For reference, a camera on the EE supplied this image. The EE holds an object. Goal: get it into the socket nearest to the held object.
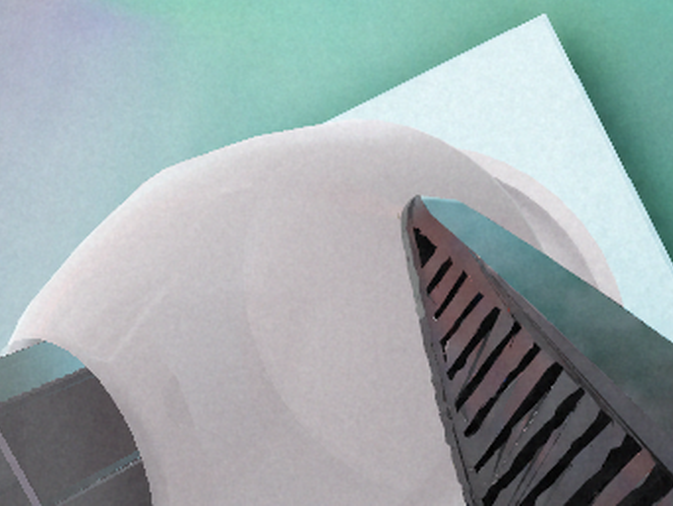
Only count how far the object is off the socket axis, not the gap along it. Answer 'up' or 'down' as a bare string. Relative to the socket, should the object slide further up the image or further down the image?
down

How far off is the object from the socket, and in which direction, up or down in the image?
8.3 mm up

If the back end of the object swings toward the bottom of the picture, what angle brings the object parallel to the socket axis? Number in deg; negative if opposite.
-10

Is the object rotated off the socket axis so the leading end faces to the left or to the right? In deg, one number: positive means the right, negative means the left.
20

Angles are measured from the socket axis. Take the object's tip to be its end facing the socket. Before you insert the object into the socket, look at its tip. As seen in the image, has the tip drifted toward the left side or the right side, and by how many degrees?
The right side, 20 degrees

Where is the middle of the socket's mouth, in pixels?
[421, 340]

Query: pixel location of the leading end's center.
[385, 306]

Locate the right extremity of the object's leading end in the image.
[568, 338]

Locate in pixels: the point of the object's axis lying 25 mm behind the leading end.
[297, 353]

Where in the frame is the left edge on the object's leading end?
[246, 283]

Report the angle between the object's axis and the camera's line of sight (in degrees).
38

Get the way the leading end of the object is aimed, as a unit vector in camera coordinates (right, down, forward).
[0.60, -0.12, 0.79]

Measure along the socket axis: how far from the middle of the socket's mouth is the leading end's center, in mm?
Unclear from nearly end-on: probably 4 to 22 mm. A look from the side would settle it.

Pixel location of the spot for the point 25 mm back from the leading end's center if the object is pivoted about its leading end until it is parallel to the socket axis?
[347, 328]

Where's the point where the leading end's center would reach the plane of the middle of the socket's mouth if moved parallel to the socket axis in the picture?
[404, 296]
